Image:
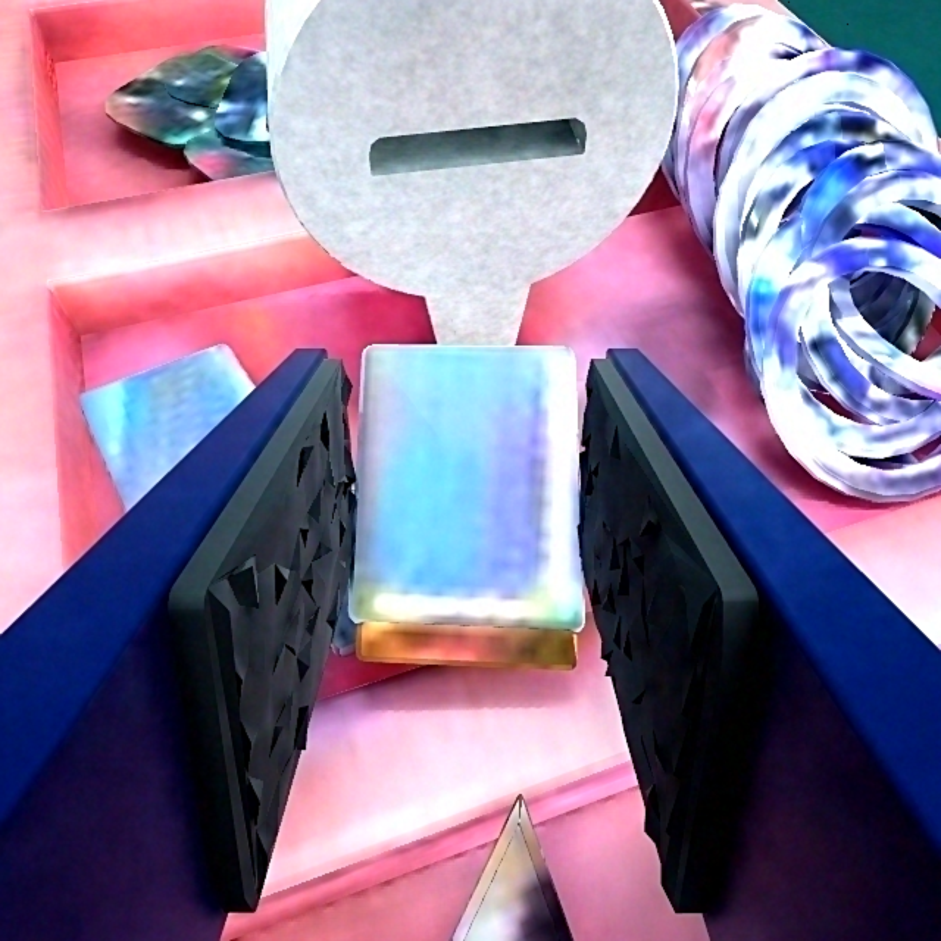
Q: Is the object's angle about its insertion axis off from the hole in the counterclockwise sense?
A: No.
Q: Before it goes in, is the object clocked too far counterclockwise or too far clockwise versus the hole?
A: clockwise
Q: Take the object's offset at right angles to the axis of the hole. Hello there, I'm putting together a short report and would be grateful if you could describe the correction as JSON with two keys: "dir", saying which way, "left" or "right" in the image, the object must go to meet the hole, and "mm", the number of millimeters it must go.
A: {"dir": "right", "mm": 7.4}
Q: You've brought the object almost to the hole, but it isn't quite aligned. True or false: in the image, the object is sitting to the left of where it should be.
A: True
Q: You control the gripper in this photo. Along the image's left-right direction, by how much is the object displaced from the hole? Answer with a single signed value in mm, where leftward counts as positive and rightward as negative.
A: +7.4 mm
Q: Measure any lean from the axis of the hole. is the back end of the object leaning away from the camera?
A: yes
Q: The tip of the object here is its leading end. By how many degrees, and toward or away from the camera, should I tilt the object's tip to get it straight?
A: 19 degrees, away from the camera.
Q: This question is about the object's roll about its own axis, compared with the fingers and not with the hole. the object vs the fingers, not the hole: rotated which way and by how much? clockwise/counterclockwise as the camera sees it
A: clockwise, 7°
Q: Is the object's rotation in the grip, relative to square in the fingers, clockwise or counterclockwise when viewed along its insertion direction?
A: Clockwise
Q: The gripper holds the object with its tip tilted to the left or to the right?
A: The tip is tilted to the right.
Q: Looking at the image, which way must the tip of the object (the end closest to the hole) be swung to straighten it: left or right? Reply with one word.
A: left
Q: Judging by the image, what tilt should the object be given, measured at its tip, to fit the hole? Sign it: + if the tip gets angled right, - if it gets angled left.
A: -13°
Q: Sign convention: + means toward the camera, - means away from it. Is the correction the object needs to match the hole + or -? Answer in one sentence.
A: The correction is +.
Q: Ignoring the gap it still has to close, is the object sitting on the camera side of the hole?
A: No
